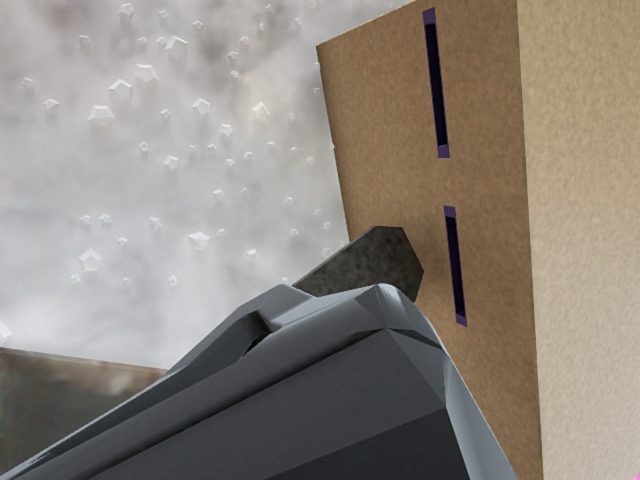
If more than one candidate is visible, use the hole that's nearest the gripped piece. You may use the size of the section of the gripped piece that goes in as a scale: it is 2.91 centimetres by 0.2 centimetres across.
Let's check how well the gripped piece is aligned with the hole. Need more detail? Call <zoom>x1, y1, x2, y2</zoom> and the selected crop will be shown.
<zoom>280, 120, 540, 380</zoom>
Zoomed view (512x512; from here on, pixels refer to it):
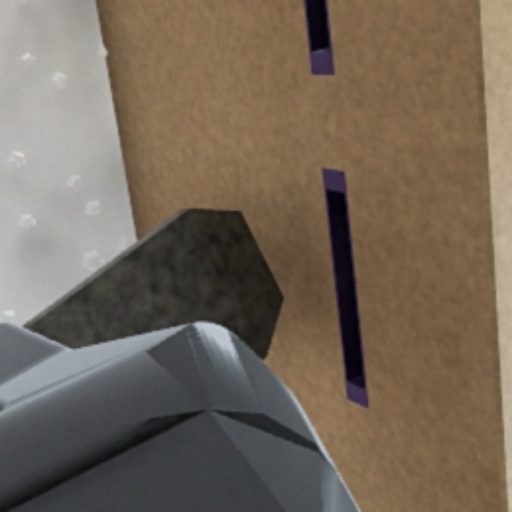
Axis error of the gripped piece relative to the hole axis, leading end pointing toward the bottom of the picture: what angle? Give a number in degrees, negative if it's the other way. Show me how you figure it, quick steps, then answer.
Leading end at (258, 254)
10 mm back along its center line: (216, 291)
If it were straight, that would be at (205, 273)
The difference has a component of 20.4 px toward the bottom of the picture
At about 6.64 px/mm, that's 20.4 / 6.64 = 3.1 mm
Its back end leans asin(3.1 / 10) = 18° that way, so its leading end points toward the top of the picture
So: -18
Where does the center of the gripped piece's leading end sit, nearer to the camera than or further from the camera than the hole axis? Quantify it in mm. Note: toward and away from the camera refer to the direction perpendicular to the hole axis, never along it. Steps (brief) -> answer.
Leading end at (258, 254), hole at (346, 291)
Gap along the axis ≈ 5.8 mm
Pushed straight in, it lands at (287, 244)
Its miss has a component of 36.2 px further from the camera
Scale that way ≈ 3.91 px/mm
Offset = 36.2 / 3.91 = 9.3 mm
So: 9.3 mm further
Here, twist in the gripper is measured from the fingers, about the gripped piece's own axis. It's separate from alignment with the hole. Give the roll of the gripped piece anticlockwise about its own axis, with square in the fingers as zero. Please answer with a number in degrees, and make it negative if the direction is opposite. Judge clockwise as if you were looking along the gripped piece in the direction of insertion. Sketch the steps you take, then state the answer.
Across its leading end, its midline runs from (233, 205) to (282, 302)
Square in the fingers, that would run from (234, 205) to (281, 302)
So it's rolled about 1° anticlockwise
So: 1
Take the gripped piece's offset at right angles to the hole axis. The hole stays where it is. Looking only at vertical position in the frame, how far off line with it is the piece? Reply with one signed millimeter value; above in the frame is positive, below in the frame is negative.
+9.8 mm
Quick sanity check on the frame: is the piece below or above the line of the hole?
Above
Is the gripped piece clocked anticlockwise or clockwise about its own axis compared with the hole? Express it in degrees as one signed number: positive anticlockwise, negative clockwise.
9
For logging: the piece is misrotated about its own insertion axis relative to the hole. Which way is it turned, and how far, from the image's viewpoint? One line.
counterclockwise 9 degrees
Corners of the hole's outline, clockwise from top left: (326, 189), (345, 192), (365, 389), (347, 381)
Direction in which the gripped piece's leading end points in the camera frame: [0.72, -0.54, 0.44]
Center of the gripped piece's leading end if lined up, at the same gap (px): (315, 303)
